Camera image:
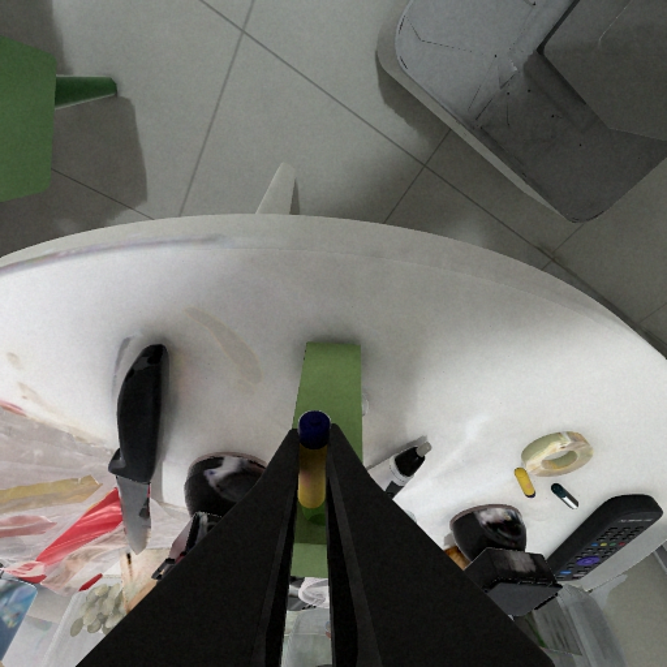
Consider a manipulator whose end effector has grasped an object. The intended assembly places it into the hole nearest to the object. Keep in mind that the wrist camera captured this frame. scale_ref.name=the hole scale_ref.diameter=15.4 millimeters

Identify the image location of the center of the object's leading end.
(311, 496)
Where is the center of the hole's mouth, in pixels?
(322, 503)
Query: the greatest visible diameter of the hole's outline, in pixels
43 px
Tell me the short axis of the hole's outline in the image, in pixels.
42 px
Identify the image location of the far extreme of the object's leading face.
(311, 483)
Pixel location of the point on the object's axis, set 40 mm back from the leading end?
(314, 423)
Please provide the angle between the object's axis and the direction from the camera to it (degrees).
29°
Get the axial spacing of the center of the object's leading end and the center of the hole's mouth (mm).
4 mm
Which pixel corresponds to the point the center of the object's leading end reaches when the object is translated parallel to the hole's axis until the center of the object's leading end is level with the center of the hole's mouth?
(311, 501)
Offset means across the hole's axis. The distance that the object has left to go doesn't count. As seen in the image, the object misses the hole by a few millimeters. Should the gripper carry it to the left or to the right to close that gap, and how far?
To the right, 4 mm
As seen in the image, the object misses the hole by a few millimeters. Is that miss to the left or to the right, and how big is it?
To the left, 4 mm
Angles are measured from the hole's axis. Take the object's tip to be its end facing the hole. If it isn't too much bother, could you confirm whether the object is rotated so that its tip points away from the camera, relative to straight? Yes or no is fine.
No
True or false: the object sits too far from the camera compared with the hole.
True
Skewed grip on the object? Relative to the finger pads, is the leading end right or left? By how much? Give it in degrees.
0°
